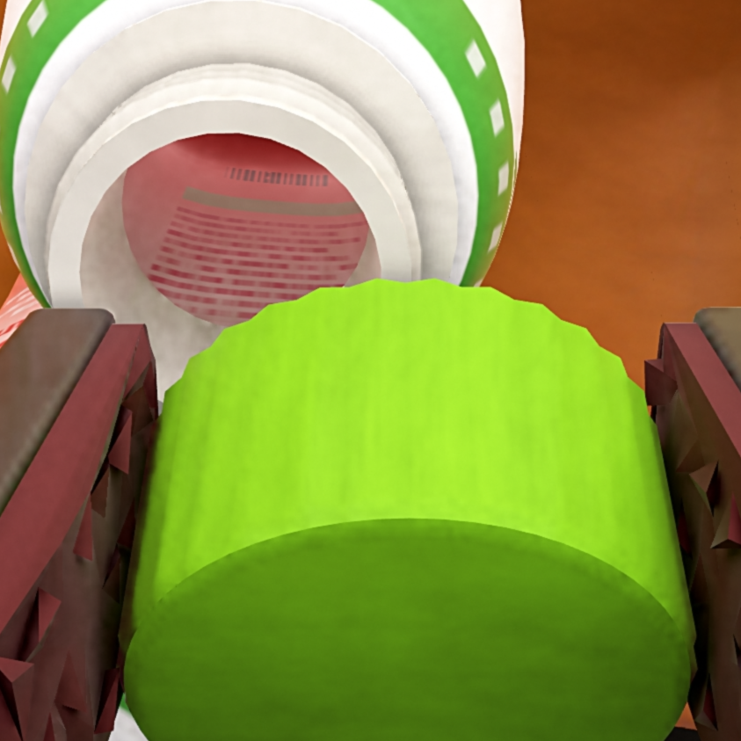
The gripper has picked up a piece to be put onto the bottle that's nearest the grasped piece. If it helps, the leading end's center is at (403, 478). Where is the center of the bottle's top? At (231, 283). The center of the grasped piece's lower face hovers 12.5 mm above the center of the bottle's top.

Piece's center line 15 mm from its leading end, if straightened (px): (422, 612)
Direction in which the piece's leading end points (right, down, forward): [0.00, -0.70, 0.72]
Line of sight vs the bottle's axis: 18.3°
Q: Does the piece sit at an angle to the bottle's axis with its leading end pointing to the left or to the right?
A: Right
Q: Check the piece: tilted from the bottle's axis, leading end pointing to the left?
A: No
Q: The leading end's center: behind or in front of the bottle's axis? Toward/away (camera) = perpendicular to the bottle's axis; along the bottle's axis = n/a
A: Behind
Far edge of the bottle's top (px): (235, 448)
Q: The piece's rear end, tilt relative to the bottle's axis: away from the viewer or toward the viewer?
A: Away
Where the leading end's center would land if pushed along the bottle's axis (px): (391, 398)
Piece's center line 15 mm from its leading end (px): (405, 684)
